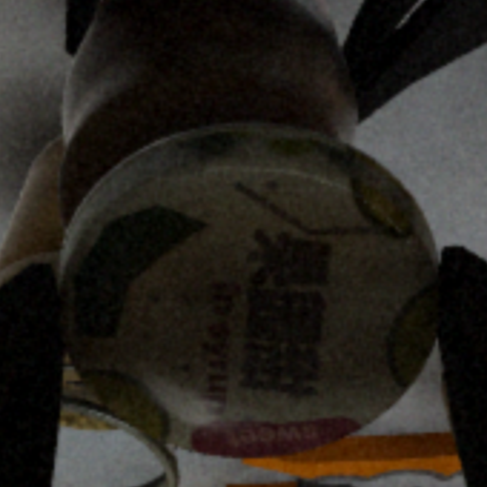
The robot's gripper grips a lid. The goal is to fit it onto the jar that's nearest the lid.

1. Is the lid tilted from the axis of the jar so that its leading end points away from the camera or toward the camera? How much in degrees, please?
6.6° away
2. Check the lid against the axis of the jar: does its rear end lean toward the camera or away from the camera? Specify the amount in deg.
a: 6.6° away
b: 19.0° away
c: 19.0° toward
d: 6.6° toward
d
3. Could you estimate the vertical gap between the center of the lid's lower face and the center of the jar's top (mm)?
18.6
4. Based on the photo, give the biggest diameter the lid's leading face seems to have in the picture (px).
377
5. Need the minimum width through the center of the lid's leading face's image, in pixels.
307
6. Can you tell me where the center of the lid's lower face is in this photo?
(249, 293)
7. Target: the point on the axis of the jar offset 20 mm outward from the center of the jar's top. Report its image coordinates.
(201, 298)
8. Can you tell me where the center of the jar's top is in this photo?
(204, 222)
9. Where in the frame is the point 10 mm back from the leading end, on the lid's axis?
(250, 332)
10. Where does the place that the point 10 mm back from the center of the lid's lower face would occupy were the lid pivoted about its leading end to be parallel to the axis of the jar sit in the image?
(250, 338)
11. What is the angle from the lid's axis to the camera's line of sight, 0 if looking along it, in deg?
34.8
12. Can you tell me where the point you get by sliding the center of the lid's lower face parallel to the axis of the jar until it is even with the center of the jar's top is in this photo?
(246, 223)
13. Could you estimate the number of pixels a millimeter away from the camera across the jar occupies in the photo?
4.6
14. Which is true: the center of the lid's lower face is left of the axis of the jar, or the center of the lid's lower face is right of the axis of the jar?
right
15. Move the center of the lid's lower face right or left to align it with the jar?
left
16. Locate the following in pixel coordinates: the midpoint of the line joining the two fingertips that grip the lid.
(247, 292)
